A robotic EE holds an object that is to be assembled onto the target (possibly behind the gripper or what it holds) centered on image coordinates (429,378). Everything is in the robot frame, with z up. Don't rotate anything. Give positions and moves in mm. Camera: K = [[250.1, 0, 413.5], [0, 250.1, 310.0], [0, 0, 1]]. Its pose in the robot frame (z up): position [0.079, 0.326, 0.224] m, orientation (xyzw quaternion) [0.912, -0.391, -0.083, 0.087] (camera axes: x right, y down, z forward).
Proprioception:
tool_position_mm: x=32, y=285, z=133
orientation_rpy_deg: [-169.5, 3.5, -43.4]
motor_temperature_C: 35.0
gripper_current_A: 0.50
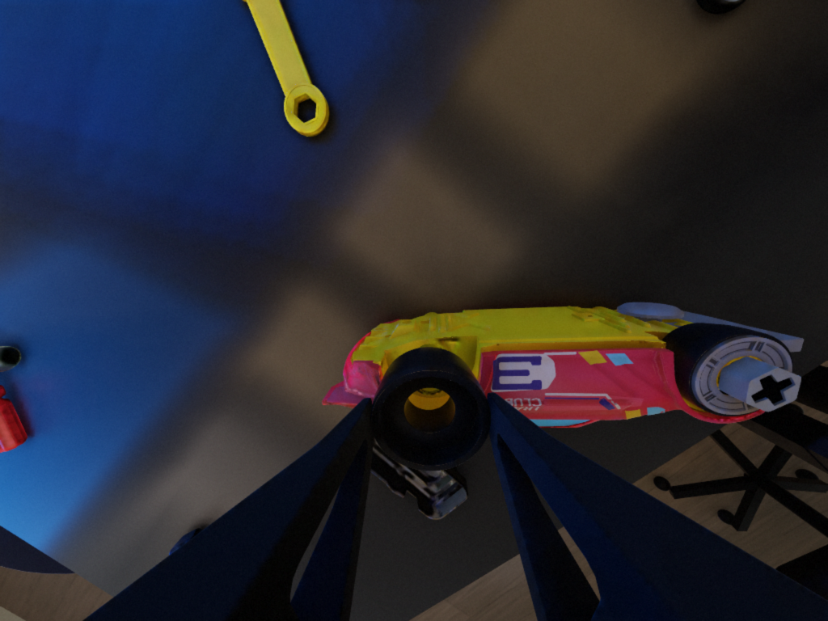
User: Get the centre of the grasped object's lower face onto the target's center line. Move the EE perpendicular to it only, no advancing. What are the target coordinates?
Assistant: x=32, y=285, z=133
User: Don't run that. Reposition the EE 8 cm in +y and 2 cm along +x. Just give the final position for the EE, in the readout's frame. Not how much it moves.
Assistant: x=52, y=365, z=133
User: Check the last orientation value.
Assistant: [-169.5, 3.5, -43.4]
